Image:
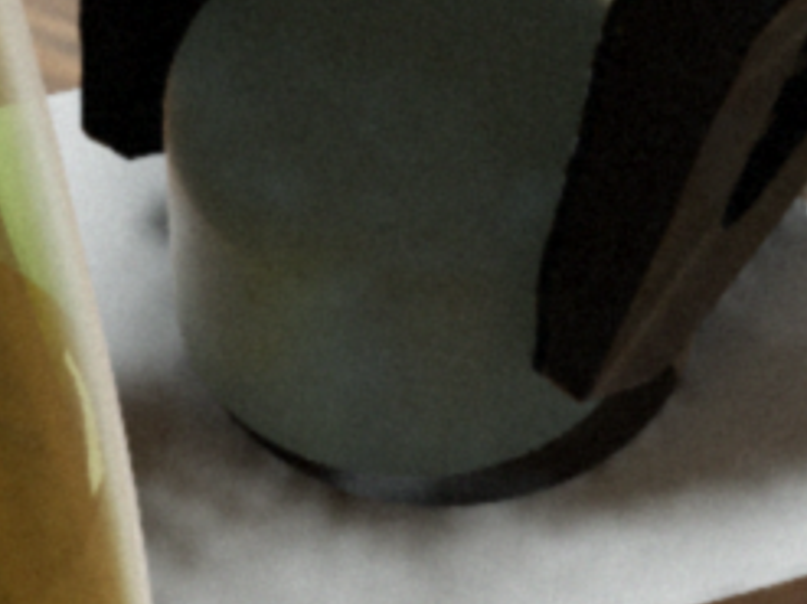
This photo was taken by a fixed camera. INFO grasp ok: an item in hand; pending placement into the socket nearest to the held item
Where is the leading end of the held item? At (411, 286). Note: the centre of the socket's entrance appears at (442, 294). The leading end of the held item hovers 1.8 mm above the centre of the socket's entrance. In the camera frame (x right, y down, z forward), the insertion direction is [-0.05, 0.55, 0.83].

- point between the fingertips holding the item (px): (377, 250)
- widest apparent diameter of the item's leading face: 473 px
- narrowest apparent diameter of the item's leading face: 371 px
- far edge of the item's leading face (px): (412, 106)
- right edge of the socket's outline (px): (697, 295)
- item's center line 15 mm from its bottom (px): (410, 151)
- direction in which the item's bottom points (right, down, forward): [-0.05, 0.56, 0.82]
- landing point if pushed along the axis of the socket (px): (411, 301)
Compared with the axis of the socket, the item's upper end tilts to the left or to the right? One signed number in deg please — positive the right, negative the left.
0
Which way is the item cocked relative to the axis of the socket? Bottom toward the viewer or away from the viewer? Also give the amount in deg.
1° toward
